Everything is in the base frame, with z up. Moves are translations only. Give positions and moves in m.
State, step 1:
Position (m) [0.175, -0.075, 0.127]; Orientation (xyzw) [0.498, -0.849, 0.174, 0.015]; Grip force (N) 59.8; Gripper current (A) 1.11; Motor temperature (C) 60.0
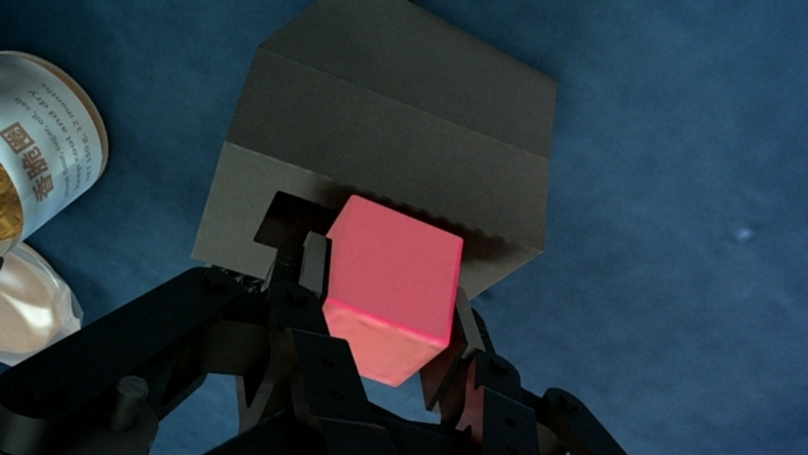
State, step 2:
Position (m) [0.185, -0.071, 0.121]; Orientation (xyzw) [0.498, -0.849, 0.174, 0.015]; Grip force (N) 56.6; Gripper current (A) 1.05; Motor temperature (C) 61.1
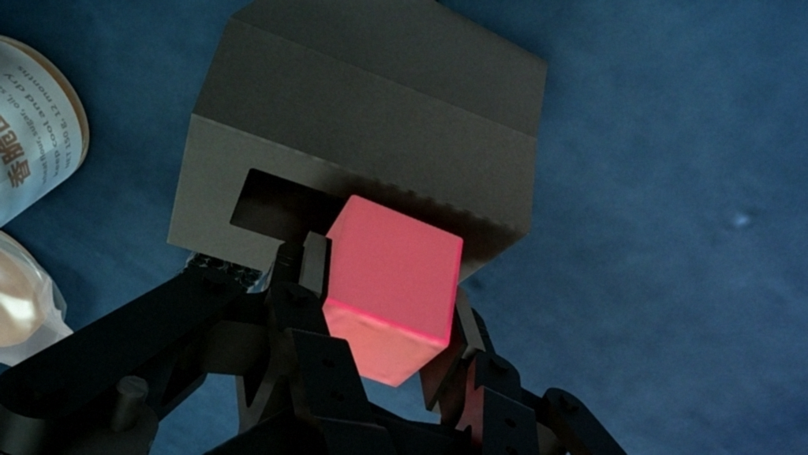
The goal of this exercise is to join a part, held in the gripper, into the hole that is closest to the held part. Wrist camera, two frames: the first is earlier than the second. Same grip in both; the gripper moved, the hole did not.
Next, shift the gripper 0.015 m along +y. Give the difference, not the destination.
[0.000, 0.015, 0.000]
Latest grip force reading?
56.6 N
